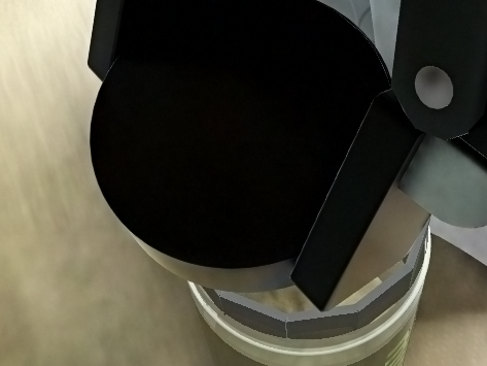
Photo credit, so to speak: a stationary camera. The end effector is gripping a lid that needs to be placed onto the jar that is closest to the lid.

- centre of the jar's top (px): x=301, y=198
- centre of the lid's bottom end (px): x=251, y=147
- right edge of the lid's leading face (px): x=397, y=127
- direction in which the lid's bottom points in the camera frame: [0.15, 0.47, 0.87]
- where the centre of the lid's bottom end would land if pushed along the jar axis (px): x=254, y=167
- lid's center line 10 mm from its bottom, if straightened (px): x=247, y=113

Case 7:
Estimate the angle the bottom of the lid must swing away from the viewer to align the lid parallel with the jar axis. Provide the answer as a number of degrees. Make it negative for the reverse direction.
-9

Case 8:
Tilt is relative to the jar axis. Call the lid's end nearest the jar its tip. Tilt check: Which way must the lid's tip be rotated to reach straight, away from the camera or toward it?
The tip must be rotated 9° toward the camera.

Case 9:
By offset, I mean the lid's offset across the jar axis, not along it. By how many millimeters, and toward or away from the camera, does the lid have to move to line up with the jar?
7.3 mm toward the camera.

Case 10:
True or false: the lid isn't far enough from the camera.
False

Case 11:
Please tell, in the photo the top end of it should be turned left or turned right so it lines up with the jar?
right
